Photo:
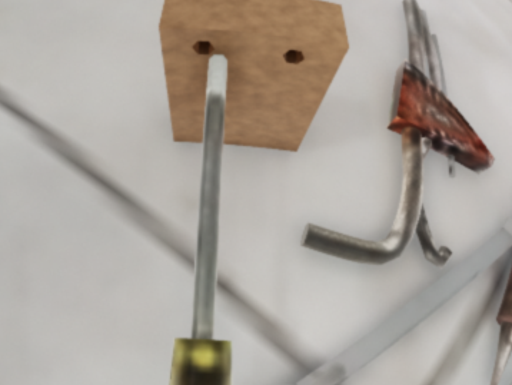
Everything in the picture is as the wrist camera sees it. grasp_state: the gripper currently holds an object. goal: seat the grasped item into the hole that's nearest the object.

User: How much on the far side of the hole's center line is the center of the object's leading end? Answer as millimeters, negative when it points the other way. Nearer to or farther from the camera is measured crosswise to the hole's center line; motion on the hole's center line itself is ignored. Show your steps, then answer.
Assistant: Leading end at (218, 59), hole at (203, 47)
Gap along the axis ≈ 2.0 mm
Pushed straight in, it lands at (218, 55)
Its miss has a component of 6.6 px farther from the camera
Scale that way ≈ 1.83 px/mm
Offset = 6.6 / 1.83 = 3.6 mm
Answer: +3.6
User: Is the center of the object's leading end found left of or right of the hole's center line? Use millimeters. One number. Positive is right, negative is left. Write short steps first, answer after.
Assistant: Leading end at (218, 59), hole at (203, 47)
Gap along the axis ≈ 2.0 mm
Pushed straight in, it lands at (218, 55)
Its miss has a component of 15.9 px right
Scale that way ≈ 2.89 px/mm
Offset = 15.9 / 2.89 = 5.5 mm
Answer: +5.5
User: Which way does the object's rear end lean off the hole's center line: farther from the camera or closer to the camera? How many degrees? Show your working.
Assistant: Leading end at (218, 59)
50 mm back along its center line: (210, 179)
If it were straight, that would be at (209, 180)
The difference has a component of 1.3 px closer to the camera
At about 1.37 px/mm, that's 1.3 / 1.37 = 0.9 mm
Its rear end leans asin(0.9 / 50) = 1° that way, so its leading end points farther from the camera
Answer: 1 degree closer
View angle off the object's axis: 46 degrees
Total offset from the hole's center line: 6.6 mm
